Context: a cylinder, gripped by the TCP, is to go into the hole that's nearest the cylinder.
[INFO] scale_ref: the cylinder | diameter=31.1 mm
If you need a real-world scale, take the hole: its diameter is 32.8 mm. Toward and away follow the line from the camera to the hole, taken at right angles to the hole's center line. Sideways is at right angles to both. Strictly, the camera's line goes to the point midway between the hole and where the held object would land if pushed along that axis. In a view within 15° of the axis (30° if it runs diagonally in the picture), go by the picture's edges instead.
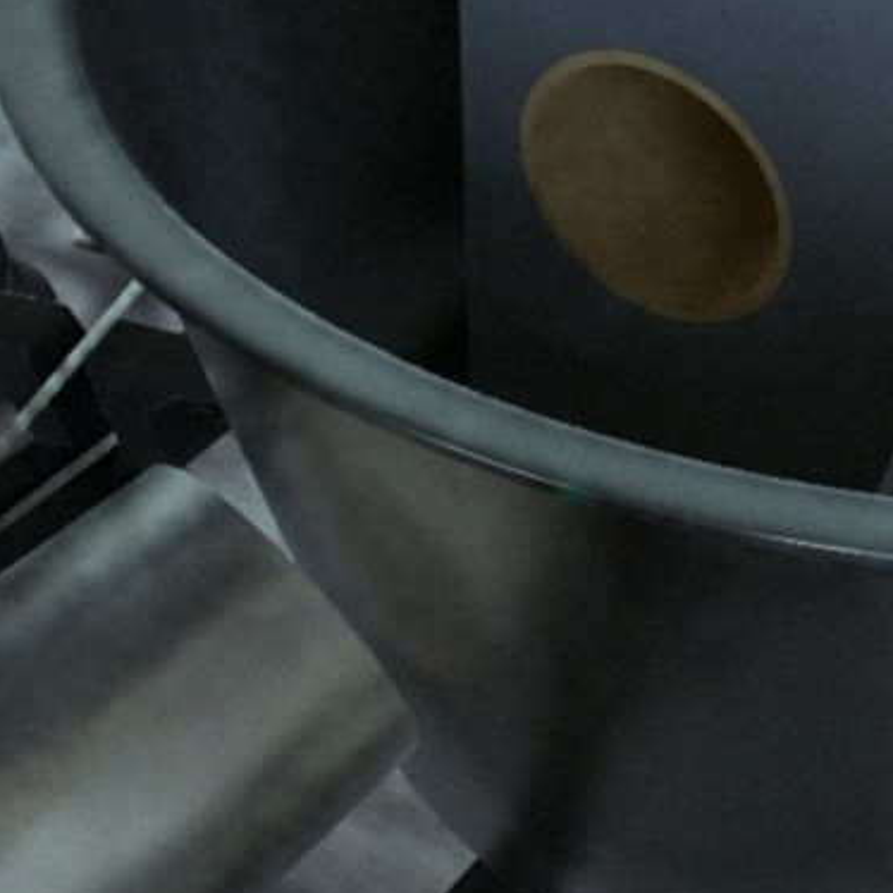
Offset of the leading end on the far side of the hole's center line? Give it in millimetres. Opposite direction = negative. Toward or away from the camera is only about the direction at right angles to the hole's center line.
-2

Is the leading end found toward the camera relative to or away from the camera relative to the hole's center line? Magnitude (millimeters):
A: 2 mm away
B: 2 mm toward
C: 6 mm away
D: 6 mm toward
B

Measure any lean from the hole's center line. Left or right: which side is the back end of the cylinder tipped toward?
Left

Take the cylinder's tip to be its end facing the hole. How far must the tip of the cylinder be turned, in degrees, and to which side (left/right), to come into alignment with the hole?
8 degrees, left

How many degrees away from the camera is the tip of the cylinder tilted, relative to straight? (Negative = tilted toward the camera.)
-9°
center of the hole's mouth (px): [651, 197]
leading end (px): [286, 612]
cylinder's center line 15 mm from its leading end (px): [126, 744]
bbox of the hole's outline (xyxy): [531, 64, 779, 312]
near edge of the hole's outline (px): [724, 117]
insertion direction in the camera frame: [0.44, -0.66, 0.61]
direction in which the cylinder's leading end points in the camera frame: [0.61, -0.60, 0.51]
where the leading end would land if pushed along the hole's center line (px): [669, 196]
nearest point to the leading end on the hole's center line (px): [266, 607]
